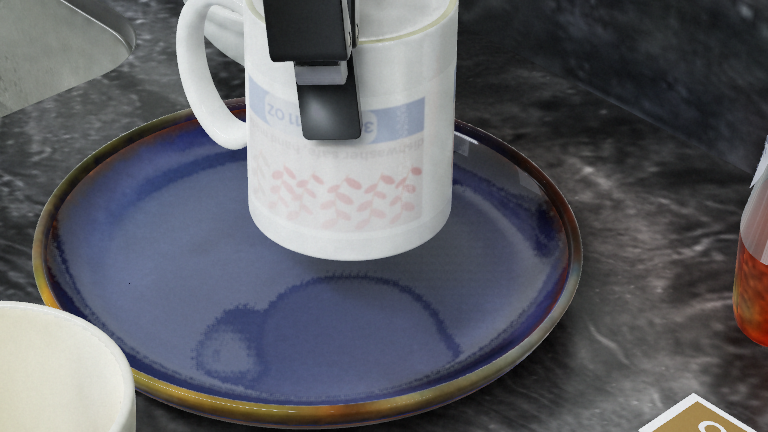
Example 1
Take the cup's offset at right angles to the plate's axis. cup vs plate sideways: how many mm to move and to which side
16.4 mm, left
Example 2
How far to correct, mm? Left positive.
16.4 mm
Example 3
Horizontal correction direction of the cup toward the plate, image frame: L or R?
L
